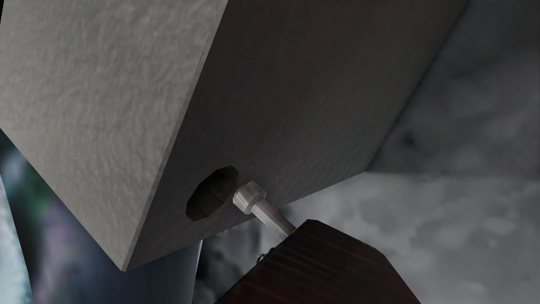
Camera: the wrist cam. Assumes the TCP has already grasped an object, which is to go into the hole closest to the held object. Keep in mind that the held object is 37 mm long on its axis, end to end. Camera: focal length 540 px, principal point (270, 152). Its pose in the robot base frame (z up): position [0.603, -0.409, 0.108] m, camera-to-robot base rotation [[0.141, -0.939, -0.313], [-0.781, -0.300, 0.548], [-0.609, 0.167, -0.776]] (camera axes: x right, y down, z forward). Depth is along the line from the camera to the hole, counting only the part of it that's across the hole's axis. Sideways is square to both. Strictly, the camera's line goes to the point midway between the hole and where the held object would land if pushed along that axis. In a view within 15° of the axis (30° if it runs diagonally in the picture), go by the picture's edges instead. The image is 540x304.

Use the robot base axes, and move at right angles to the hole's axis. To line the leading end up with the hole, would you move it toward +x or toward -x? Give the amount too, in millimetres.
-x, 2.5 mm
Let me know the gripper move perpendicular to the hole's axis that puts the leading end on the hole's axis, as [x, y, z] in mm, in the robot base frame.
[-2.5, 0.9, 1.8]
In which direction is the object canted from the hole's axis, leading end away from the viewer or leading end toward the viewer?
toward
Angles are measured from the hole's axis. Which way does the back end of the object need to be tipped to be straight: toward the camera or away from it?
The back end needs to be tipped toward the camera.
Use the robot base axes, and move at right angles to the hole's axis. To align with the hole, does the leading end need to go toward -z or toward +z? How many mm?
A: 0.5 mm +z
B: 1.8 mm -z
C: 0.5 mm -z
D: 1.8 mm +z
D
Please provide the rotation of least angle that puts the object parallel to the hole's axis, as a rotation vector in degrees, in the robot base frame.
[-6, 2, 5]
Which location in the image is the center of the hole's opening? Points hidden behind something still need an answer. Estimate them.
(212, 194)
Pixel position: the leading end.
(241, 190)
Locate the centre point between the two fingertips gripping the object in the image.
(326, 273)
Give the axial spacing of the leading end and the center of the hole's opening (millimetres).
2.9 mm
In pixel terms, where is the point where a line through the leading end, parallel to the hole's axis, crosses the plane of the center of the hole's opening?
(227, 177)
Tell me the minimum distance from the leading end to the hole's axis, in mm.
3.2 mm
